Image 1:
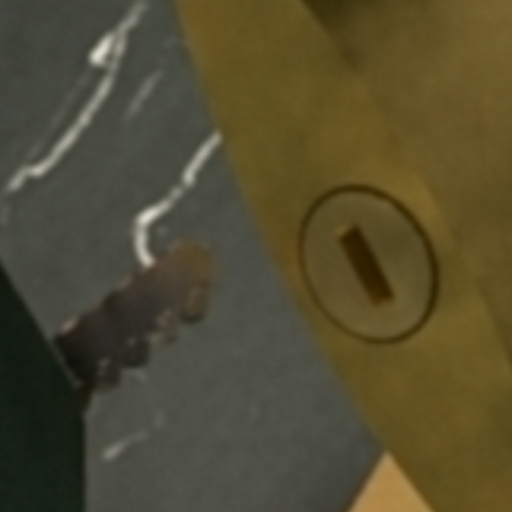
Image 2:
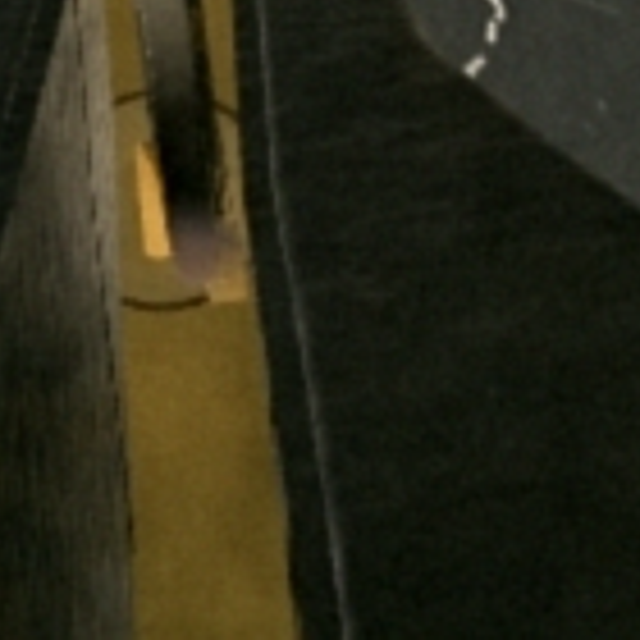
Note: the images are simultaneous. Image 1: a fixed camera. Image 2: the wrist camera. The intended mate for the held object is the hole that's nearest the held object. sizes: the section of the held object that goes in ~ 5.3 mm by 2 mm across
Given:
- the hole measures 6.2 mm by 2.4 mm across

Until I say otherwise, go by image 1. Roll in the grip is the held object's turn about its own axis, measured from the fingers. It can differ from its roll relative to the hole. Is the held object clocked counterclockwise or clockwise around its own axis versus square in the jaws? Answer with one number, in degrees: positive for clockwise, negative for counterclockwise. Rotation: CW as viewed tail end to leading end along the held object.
-5
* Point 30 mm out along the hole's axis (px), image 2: (110, 64)
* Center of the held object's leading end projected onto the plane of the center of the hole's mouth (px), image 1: (292, 205)
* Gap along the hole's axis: 10.8 mm
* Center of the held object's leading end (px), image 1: (204, 257)

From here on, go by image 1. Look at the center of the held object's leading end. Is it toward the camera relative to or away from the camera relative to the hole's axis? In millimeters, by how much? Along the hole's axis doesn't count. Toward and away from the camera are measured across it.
Away, 3.0 mm

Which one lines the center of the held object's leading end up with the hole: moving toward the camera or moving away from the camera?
Toward
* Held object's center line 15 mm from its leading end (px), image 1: (82, 354)
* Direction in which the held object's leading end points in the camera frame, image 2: [0.02, 0.39, 0.92]

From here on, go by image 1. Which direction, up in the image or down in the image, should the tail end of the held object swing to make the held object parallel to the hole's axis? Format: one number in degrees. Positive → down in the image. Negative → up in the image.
-5

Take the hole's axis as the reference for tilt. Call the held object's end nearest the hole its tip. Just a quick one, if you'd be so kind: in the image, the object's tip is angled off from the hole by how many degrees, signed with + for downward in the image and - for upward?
-5°
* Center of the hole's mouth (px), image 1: (366, 266)
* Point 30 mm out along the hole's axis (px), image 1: (112, 426)
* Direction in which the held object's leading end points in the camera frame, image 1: [0.57, -0.54, 0.62]
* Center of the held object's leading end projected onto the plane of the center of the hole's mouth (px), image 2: (238, 308)
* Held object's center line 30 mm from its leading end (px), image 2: (181, 73)
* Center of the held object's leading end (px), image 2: (226, 272)
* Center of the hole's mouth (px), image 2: (162, 197)
